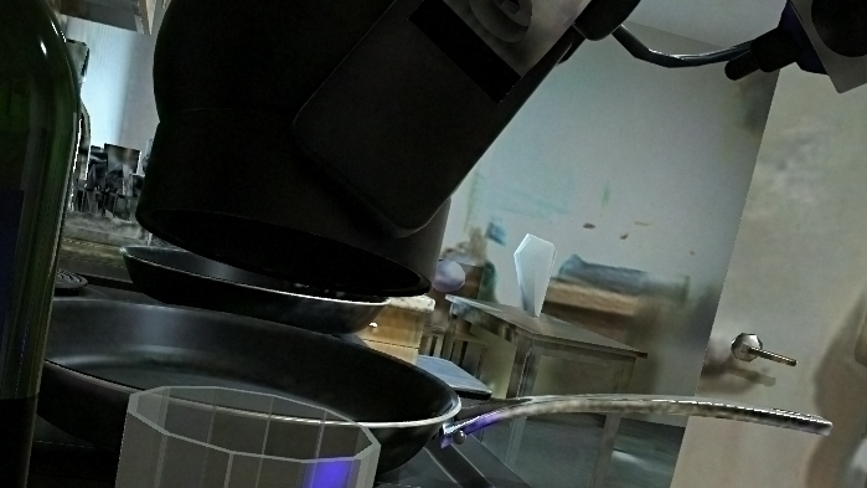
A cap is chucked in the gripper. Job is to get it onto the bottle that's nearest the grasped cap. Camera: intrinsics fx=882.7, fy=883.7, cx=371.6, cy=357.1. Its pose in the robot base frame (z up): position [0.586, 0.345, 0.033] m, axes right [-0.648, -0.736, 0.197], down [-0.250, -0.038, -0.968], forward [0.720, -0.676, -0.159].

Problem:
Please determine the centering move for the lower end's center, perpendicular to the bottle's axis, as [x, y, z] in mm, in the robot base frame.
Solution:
[0.3, -0.2, 0.0]
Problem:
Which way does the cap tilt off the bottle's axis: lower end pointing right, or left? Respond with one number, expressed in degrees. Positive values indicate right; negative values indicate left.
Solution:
-3
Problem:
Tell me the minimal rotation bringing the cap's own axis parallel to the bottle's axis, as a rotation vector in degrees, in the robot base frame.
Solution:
[-10, -10, 0]
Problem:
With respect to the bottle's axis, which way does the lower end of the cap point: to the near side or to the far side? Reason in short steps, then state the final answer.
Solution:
If it were straight, the cap would be seen about 86° from end-on
It's seen about 100° from end-on
Its top leans 100 - 86 = 14° to the far side, so its lower end points to the near side
=> near side
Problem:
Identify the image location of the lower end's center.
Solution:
(285, 258)
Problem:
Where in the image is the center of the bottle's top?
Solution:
(255, 419)
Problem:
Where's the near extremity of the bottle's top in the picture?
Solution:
(248, 456)
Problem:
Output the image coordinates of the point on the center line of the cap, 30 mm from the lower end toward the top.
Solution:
(327, 77)
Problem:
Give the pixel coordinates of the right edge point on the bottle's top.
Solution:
(379, 441)
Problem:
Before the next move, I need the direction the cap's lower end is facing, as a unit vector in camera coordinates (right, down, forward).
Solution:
[-0.21, 0.97, -0.09]
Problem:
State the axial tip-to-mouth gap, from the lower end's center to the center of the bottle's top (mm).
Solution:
26.6 mm
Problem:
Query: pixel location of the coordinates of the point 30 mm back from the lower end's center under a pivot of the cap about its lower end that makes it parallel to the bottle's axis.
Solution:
(321, 63)
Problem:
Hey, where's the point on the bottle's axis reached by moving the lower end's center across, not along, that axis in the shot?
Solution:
(285, 258)
